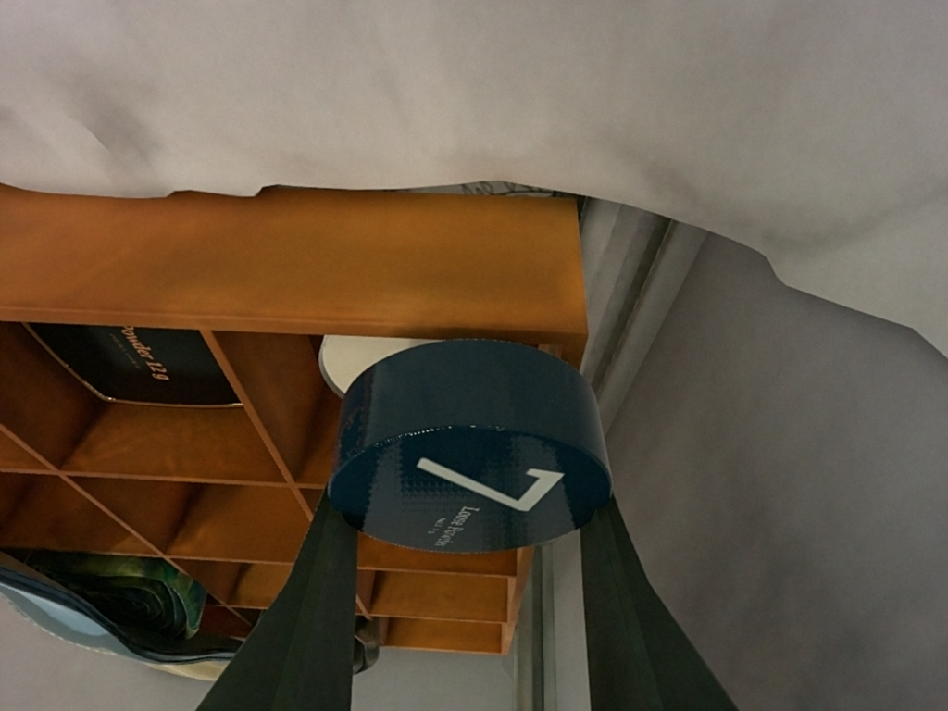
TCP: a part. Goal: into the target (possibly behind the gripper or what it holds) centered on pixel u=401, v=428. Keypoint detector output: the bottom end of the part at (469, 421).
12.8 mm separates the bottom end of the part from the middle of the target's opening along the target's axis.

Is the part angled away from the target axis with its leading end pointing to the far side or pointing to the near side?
far side

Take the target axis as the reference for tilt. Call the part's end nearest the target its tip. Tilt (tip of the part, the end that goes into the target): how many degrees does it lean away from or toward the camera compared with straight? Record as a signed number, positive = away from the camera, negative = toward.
1.5°

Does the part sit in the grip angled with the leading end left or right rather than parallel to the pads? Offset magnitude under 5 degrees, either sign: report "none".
none

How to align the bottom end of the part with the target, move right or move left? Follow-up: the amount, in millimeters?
16.9 mm left

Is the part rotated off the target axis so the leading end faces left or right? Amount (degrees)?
4.4 degrees left

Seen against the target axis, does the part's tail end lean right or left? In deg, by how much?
4.4 degrees right

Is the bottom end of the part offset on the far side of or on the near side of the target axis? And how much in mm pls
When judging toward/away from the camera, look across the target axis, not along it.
28.3 mm to the near side

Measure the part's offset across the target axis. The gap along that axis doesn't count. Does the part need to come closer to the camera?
No.

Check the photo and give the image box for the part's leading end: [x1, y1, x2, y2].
[340, 338, 597, 480]

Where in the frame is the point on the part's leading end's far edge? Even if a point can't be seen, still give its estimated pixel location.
(456, 480)

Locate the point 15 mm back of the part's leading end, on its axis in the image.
(470, 481)

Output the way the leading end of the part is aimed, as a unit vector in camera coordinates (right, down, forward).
[-0.02, -0.77, 0.64]

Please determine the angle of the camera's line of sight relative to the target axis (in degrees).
59.6

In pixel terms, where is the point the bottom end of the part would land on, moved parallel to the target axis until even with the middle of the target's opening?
(472, 377)
